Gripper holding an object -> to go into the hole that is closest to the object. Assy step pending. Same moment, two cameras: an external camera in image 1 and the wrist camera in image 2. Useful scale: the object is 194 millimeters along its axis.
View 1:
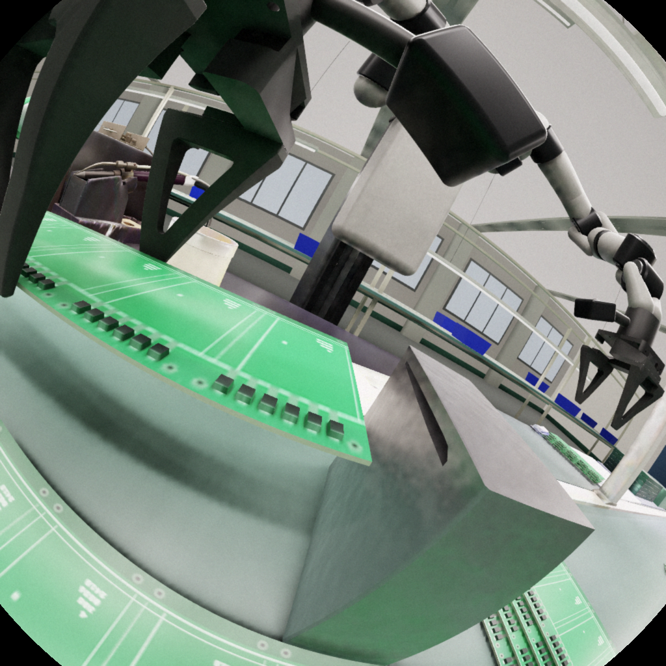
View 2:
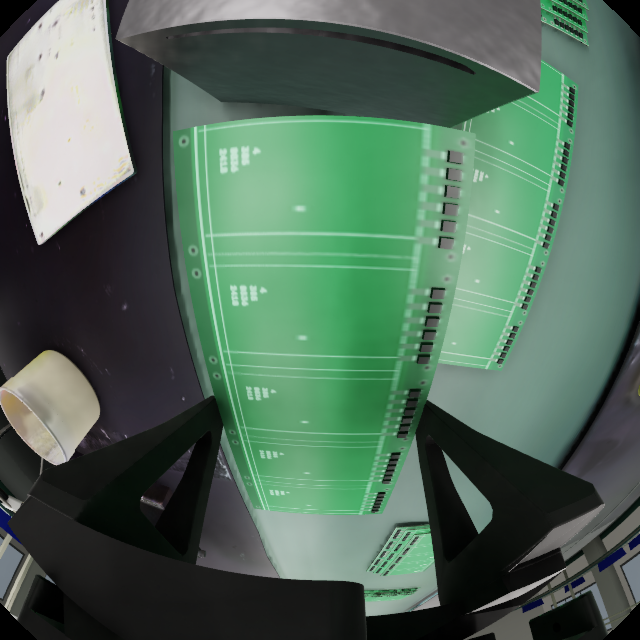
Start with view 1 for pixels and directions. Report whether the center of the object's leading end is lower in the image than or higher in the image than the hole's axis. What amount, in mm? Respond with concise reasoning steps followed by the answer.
Leading end at [354, 380], hole at [418, 394]
Gap along the axis ≈ 22.0 mm
Pushed straight in, it lands at [413, 412]
Its miss has a component of 18.1 px toward the bottom of the picture
Scale that way ≈ 3.06 px/mm
Offset = 18.1 / 3.06 = 5.9 mm
=> Lower, 5.9 mm
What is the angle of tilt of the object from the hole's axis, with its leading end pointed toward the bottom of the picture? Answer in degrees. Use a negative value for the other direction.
-6
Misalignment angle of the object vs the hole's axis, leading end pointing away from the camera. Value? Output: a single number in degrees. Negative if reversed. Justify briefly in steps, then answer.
If it were straight, the object would be seen about 84° from end-on
It's seen about 76° from end-on
Its back end leans 84 - 76 = 8° nearer to the camera, so its leading end points further from the camera
=> 8
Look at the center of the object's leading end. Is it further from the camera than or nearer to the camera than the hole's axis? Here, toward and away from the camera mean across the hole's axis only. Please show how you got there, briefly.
View 1: leading end at [354, 380], hole at [418, 394]
View 2: leading end at [321, 116], hole at [314, 33]
Let g be the gap along the axis, d the offset away from view 1's camera, and s the offset downward in view 1
s ≈ 5.9 mm
In view 1 it looks 19.5 mm out along the axis: 0.95 g + 0.32 d - 0.01 s = 19.5
In view 2 it looks 6.1 mm across the axis (right is positive): -0.9 d + 0.43 s = 6.1
Solving: g = 21.9 mm, d = -4.0 mm
=> Nearer
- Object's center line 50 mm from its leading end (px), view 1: [206, 315]
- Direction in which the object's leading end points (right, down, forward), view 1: [0.91, 0.40, 0.12]
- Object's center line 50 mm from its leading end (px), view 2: [319, 298]
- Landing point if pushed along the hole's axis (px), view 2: [337, 43]
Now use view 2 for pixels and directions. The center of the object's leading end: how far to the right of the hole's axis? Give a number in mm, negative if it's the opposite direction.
5.9
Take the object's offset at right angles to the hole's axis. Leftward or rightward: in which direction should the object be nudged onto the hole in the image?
Leftward
